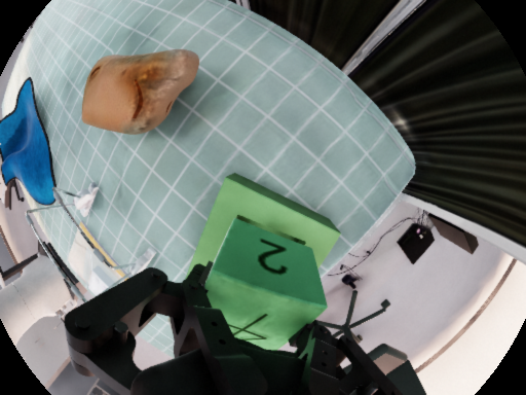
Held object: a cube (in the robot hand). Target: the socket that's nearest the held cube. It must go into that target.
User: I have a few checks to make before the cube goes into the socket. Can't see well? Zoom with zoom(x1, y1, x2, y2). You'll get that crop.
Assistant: zoom(140, 90, 380, 330)
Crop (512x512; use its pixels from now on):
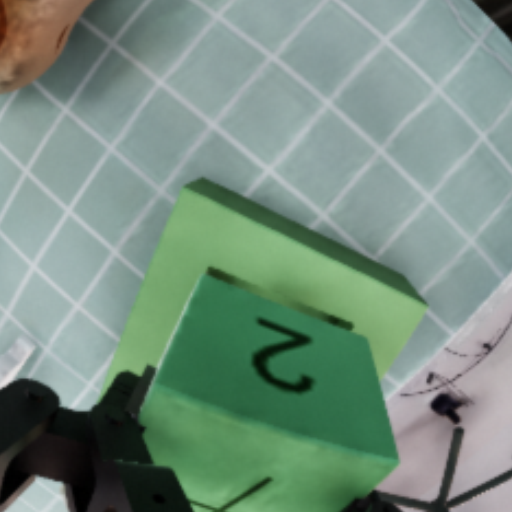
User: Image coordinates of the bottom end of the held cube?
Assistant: [247, 373]
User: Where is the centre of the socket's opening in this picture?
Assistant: [248, 360]
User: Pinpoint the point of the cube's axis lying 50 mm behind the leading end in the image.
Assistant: [233, 469]
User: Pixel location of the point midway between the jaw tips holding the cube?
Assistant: [237, 432]
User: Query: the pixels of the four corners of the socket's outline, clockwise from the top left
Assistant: [212, 258], [354, 325], [278, 441], [152, 388]
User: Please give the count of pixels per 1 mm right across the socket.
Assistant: 2.1
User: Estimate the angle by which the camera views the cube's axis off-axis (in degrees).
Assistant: 39°
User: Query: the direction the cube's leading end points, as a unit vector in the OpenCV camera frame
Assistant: [0.06, -0.33, 0.94]
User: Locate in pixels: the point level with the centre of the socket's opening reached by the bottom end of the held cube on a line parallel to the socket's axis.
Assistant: [252, 336]
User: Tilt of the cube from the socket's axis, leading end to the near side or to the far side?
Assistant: near side
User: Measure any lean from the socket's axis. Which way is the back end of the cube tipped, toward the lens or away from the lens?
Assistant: Away from the lens
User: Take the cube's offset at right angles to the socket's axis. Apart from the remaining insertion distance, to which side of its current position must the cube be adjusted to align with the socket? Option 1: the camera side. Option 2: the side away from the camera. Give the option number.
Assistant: 2
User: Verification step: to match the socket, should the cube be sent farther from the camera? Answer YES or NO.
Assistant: YES
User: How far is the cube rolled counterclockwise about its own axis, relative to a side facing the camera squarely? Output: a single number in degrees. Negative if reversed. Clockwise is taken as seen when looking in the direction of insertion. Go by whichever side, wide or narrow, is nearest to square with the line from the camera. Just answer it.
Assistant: -19
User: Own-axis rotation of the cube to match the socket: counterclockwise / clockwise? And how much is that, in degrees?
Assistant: counterclockwise, 1°
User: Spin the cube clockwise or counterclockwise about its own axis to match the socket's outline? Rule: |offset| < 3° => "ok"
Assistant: ok
